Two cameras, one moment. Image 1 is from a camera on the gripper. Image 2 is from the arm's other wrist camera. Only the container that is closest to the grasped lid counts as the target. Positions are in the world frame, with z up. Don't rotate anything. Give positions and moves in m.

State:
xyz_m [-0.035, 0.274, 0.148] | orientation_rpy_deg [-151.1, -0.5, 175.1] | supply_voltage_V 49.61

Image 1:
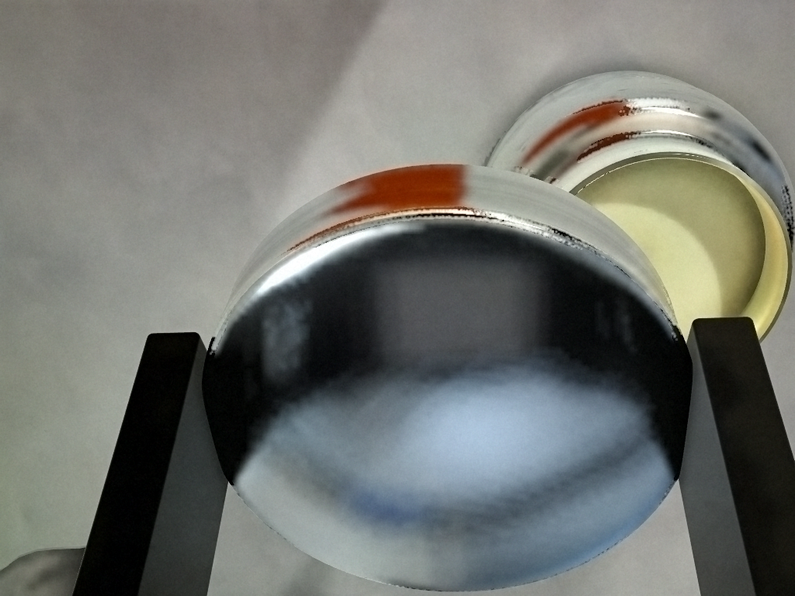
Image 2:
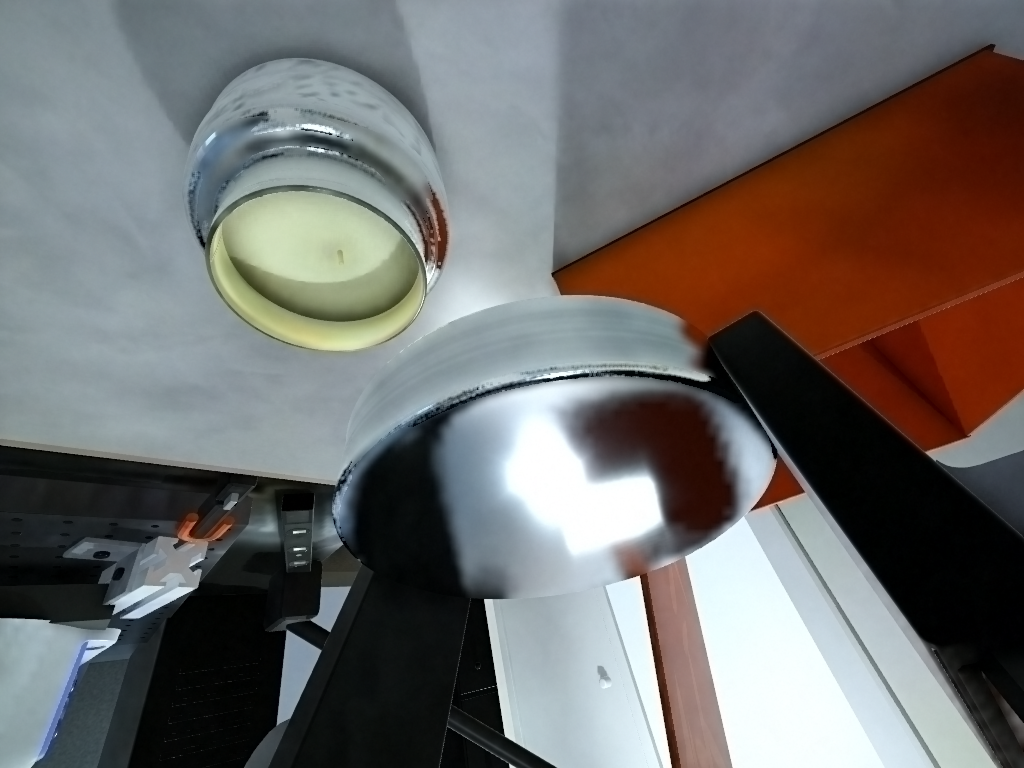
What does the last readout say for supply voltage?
49.61 V
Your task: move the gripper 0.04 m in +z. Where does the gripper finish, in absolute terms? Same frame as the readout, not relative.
[-0.035, 0.274, 0.188]
